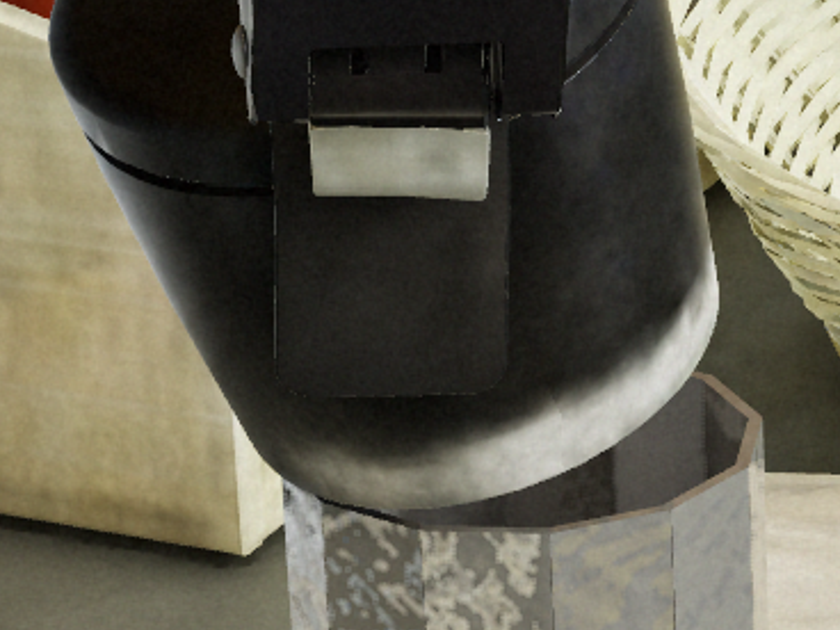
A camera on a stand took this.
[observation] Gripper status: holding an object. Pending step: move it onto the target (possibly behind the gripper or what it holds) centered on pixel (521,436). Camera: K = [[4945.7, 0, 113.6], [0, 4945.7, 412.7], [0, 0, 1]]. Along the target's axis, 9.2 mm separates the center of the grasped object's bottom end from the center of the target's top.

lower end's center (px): (481, 355)
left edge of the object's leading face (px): (245, 413)
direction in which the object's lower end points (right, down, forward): [0.32, 0.78, 0.55]
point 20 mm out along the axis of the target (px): (513, 255)
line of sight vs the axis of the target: 67°
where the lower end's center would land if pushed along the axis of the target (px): (485, 439)
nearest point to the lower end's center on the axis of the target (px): (518, 353)
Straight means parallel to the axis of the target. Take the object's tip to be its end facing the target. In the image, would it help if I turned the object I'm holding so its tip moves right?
No
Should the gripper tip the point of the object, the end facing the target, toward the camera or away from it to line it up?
Toward the camera
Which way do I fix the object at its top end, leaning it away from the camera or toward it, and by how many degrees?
Away from the camera, 13°
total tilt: 19°
